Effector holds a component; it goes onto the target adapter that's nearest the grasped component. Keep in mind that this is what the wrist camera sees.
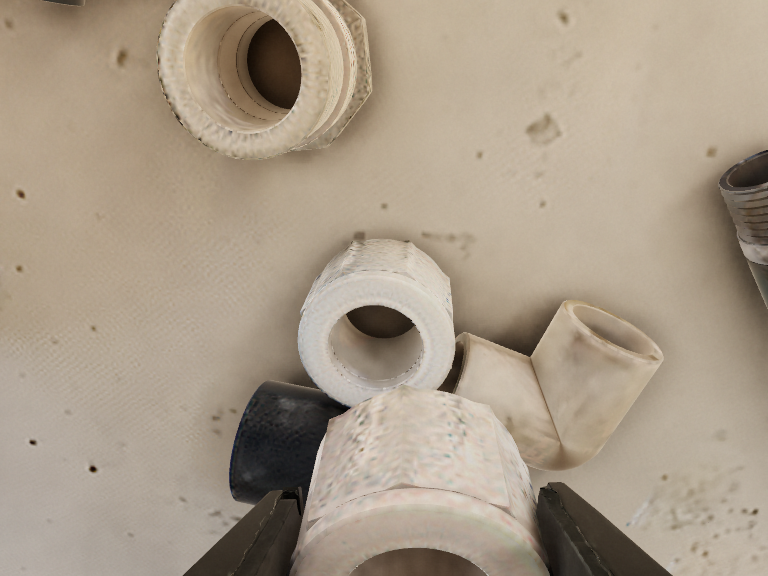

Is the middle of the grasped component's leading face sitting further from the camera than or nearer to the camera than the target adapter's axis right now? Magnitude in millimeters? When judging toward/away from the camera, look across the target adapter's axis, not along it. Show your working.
Leading end at (417, 474), target adapter at (375, 348)
Gap along the axis ≈ 35.9 mm
Pushed straight on, it lands at (419, 371)
Its miss has a component of 19.4 px further from the camera
Scale that way ≈ 3.64 px/mm
Offset = 19.4 / 3.64 = 5.3 mm
Final answer: further, 5.3 mm
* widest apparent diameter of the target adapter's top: 159 px
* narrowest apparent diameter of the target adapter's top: 138 px
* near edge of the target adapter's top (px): (380, 274)
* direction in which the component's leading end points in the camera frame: [0.05, -0.41, 0.91]
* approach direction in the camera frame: [0.07, -0.39, 0.92]
